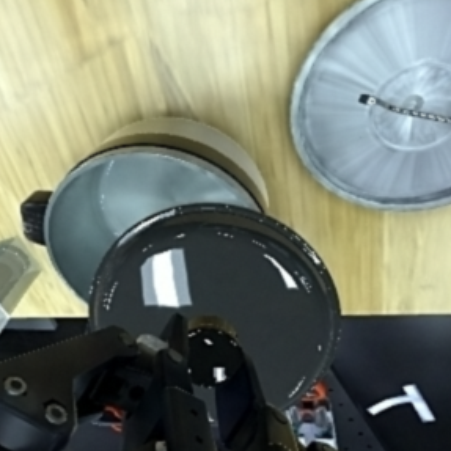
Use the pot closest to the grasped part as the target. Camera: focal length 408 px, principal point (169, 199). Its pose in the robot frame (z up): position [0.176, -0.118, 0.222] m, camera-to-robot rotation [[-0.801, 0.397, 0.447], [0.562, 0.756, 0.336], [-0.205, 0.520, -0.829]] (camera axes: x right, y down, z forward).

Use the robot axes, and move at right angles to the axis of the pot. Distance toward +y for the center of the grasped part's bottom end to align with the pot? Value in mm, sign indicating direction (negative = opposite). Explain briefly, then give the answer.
Move to the right ≈ -35.5 mm, along [-0.71, 0.70, 0.00]
Move away from the viewer ≈ -9.5 mm, along [0.70, 0.71, 0.00]
y: -35.5 × 0.7 + -9.5 × 0.71 = -31.6 mm
So: -31.6
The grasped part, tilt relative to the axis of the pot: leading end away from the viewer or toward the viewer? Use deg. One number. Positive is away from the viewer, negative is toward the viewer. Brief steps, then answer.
If it were straight, the grasped part would be seen about 49° from end-on
It's seen about 32° from end-on
Its back end leans 49 - 32 = 17° toward the viewer, so its leading end points away from the viewer
So: 17
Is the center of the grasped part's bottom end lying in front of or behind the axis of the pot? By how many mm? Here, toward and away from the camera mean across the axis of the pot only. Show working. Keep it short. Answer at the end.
Leading end at (209, 321), pot at (153, 259)
Gap along the axis ≈ 22.0 mm
Pushed straight on, it lands at (214, 290)
Its miss has a component of 13.2 px away from the viewer
Scale that way ≈ 1.39 px/mm
Offset = 13.2 / 1.39 = 9.5 mm
So: behind, 9.5 mm
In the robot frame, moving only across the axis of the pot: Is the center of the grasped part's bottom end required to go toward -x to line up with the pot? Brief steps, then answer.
Move to the right ≈ -35.5 mm, along [-0.71, 0.70, 0.00]
Move away from the viewer ≈ -9.5 mm, along [0.70, 0.71, 0.00]
x: -35.5 × -0.71 + -9.5 × 0.7 = 18.6 mm
So: no
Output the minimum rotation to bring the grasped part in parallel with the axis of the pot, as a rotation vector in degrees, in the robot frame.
[-11, 13, 0]
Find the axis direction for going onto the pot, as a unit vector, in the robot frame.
[0.00, 0.00, -1.00]
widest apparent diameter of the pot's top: 237 px
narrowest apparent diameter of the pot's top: 178 px
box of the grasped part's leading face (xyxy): [90, 202, 340, 423]
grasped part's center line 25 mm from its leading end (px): (207, 354)
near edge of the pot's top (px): (173, 156)
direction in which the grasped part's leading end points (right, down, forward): [0.13, -0.27, 0.95]
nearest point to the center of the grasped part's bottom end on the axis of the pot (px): (142, 288)
